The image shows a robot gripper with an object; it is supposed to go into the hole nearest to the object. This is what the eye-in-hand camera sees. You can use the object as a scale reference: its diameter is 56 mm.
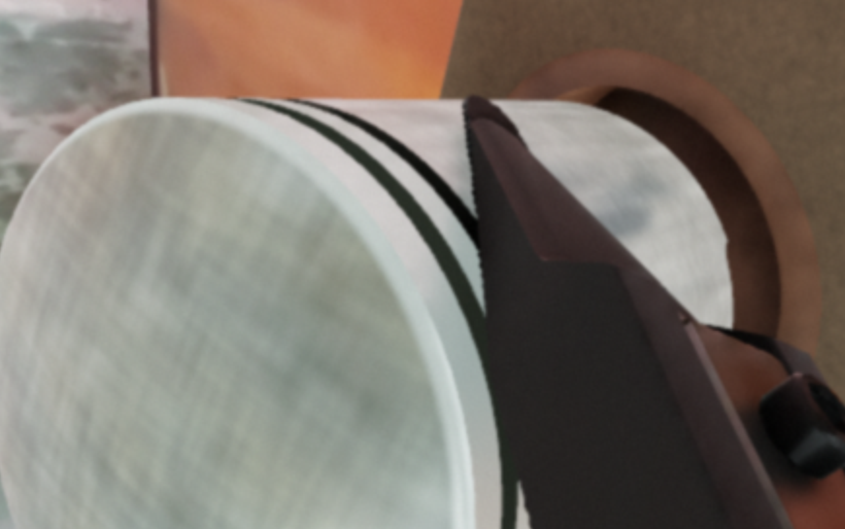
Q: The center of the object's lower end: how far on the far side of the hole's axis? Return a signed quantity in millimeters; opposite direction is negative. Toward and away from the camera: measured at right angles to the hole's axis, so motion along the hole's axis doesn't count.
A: 0
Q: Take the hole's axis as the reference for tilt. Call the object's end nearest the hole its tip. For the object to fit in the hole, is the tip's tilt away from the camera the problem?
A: Yes
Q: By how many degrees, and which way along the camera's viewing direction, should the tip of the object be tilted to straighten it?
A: 18° toward the camera
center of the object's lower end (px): (545, 290)
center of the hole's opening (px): (614, 263)
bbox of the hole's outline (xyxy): [491, 85, 780, 433]
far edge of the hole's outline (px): (507, 306)
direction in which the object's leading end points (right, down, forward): [0.53, -0.10, 0.84]
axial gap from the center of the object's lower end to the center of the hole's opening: 17 mm
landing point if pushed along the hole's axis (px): (614, 262)
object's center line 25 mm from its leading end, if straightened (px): (416, 343)
